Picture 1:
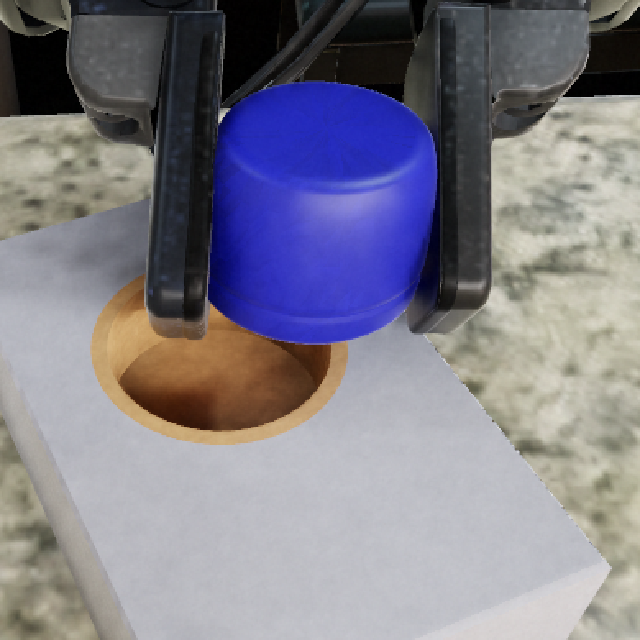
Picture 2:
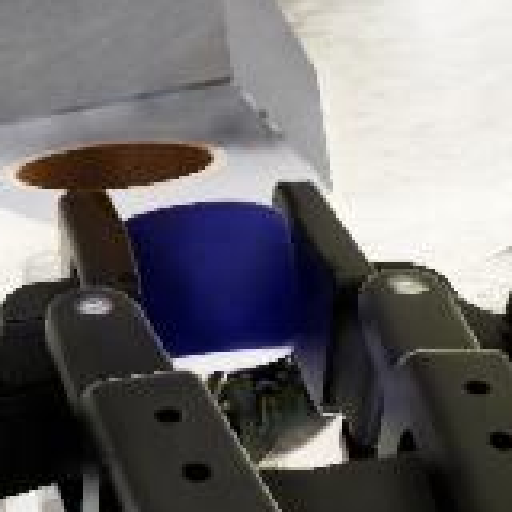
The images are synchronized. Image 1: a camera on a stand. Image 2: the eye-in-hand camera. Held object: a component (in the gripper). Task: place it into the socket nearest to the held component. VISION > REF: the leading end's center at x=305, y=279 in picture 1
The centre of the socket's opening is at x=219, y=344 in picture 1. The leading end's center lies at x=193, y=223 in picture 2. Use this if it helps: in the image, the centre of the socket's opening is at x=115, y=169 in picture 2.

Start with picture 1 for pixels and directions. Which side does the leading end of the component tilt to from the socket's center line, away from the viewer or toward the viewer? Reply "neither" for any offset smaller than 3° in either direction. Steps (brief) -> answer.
If it were straight, the component would be seen about 47° from end-on
It's seen about 52° from end-on
Its back end leans 52 - 47 = 5° away from the viewer, so its leading end points toward the viewer
Final answer: toward
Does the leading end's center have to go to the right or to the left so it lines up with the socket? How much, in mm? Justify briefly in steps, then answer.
Leading end at x=305, y=279, socket at x=219, y=344
Gap along the axis ≈ 10.4 mm
Pushed straight in, it lands at x=298, y=332
Its miss has a component of 78.1 px to the right
Scale that way ≈ 6.81 px/mm
Offset = 78.1 / 6.81 = 11.5 mm
Final answer: 11.5 mm left
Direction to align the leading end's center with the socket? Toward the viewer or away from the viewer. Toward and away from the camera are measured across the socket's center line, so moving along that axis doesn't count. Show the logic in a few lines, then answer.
Picture 1: leading end at x=305, y=279, socket at x=219, y=344
Picture 2: leading end at x=193, y=223, socket at x=115, y=169
Let g be the gap along the axis, d the offset away from picture 1's camera, and s the offset to the right in picture 1
s ≈ 11.5 mm
In picture 1 it looks 9.4 mm out along the axis: 0.69 g + 0.72 d - 0.04 s = 9.4
In picture 2 it looks 9.9 mm out along the axis: 0.97 g - 0.22 d + 0.04 s = 9.9
Solving: g = 10.5 mm, d = 3.6 mm
Final answer: toward
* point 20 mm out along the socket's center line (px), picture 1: x=223, y=238
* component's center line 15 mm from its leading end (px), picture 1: x=315, y=187
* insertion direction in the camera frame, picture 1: [0.01, 0.60, 0.80]
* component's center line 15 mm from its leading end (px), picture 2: x=203, y=315
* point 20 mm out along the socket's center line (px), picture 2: x=125, y=289
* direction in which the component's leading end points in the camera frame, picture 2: [-0.06, -0.96, 0.29]
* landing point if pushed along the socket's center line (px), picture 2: x=187, y=160
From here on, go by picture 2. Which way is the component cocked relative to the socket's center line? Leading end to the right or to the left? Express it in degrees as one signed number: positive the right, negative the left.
-1
